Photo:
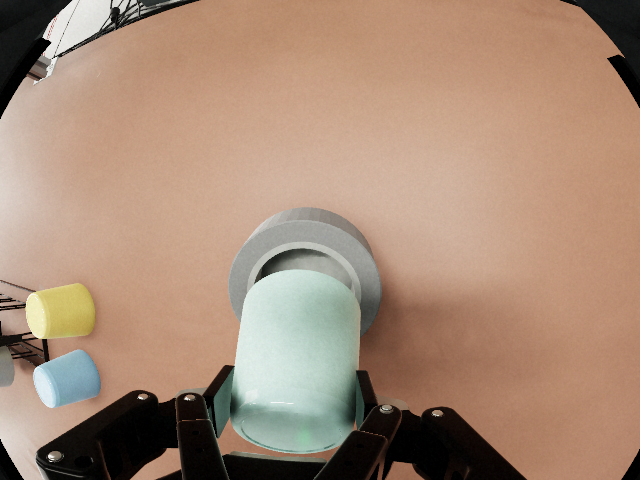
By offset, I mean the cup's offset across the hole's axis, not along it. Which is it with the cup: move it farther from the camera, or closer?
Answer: Move it farther from the camera, 4.1 mm.
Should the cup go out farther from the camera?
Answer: Yes
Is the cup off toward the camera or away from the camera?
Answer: toward the camera
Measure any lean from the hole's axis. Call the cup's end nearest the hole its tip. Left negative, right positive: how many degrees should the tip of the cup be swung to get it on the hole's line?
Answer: 3°
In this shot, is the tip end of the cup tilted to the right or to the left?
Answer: It's tilted to the left.
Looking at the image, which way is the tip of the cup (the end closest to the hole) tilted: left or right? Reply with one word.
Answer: left
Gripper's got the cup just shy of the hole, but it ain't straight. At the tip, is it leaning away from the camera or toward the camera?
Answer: Toward
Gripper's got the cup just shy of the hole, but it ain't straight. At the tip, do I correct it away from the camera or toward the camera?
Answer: Away
